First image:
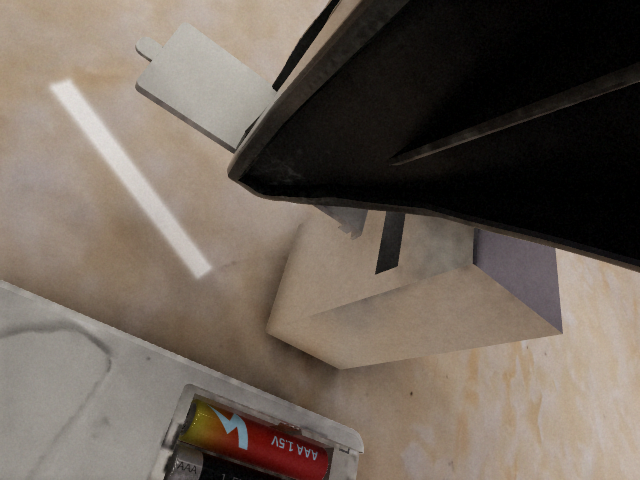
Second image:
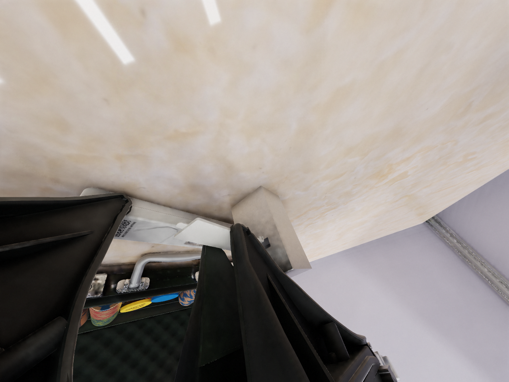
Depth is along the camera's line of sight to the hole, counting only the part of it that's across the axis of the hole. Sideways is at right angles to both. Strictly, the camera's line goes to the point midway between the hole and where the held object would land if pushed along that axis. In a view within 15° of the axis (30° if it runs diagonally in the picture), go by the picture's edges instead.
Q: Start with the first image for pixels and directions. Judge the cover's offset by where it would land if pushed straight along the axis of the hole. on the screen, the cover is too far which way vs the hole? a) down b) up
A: b
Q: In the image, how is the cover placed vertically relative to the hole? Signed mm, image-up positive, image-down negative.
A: +2 mm
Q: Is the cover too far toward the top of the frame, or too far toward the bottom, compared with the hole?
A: Too far toward the top
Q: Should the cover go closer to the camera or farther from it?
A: Closer
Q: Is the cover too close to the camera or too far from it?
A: Too far
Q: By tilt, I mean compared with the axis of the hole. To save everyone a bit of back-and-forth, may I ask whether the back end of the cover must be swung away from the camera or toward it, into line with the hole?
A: Toward
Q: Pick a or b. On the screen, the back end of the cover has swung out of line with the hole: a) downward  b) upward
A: a
